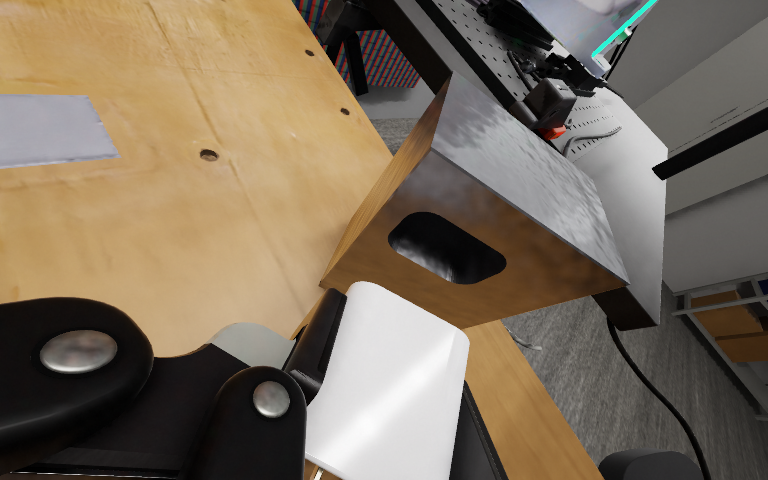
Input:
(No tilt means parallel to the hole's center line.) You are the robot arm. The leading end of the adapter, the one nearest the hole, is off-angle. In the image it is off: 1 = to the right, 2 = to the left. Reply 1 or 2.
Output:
1
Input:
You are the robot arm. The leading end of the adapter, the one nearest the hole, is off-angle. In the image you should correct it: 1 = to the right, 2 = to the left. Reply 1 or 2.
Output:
2
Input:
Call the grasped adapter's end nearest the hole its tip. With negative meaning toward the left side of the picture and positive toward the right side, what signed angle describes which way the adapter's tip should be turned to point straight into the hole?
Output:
-6°
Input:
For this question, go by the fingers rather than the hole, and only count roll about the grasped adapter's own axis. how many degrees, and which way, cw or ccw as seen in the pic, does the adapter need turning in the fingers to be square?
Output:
12° cw
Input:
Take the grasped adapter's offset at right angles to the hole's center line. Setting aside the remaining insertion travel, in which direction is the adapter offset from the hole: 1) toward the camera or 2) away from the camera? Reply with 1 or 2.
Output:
2
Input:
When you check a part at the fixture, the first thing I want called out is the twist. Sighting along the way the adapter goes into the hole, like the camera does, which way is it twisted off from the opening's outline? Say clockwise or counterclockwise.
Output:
counterclockwise
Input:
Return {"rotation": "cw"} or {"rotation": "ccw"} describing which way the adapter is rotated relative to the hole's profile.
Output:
{"rotation": "ccw"}
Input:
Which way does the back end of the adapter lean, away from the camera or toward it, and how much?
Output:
Toward the camera, 7 degrees.
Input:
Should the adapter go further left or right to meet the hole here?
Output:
right
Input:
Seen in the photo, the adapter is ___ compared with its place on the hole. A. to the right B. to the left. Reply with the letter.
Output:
B
